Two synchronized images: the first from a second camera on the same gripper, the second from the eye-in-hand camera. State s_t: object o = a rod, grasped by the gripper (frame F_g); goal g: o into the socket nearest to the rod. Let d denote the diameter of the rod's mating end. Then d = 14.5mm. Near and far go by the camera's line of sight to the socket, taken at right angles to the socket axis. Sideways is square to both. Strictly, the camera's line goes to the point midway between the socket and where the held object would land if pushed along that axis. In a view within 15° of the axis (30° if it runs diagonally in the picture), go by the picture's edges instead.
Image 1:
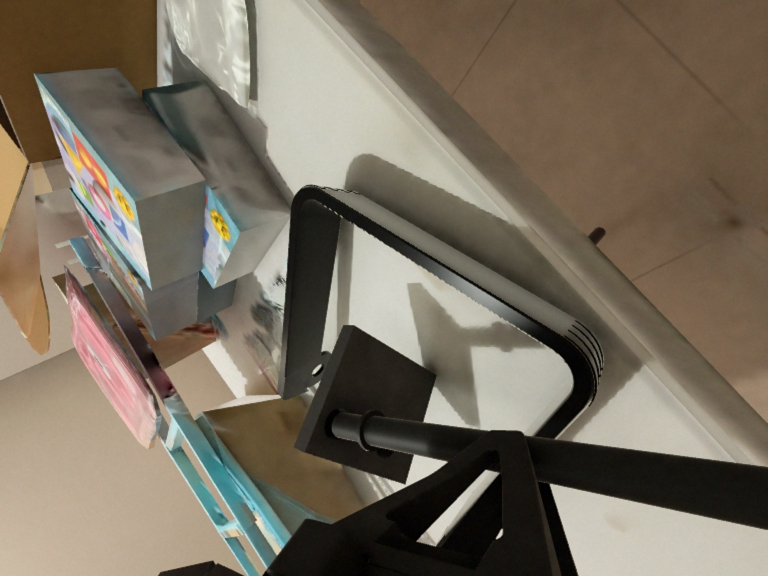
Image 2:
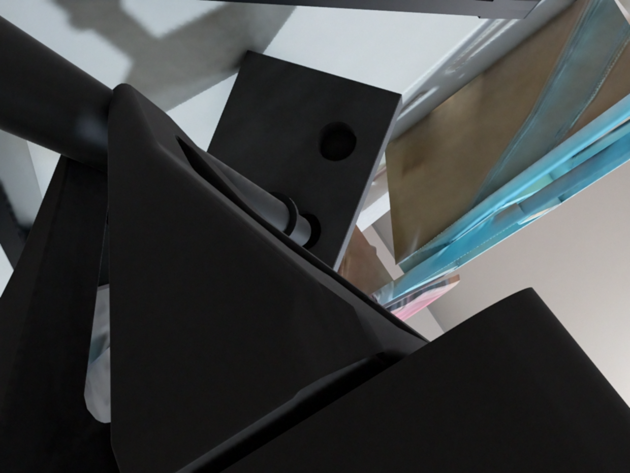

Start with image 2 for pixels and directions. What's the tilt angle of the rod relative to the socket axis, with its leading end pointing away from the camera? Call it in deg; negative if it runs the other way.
-5.5

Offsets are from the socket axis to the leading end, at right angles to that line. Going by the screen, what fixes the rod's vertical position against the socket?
Bring it higher

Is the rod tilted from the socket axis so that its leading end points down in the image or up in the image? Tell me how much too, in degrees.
0.8° down
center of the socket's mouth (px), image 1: (337, 424)
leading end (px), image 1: (341, 425)
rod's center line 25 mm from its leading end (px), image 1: (368, 429)
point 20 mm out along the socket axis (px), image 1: (356, 431)
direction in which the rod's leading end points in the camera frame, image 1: [-0.70, 0.15, 0.70]
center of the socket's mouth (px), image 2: (300, 230)
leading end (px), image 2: (295, 231)
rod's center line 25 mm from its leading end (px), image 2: (275, 220)
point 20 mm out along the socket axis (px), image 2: (289, 224)
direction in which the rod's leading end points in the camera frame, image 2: [0.29, 0.16, 0.94]
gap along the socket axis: 6 mm
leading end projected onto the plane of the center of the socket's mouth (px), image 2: (298, 233)
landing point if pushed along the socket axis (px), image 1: (336, 423)
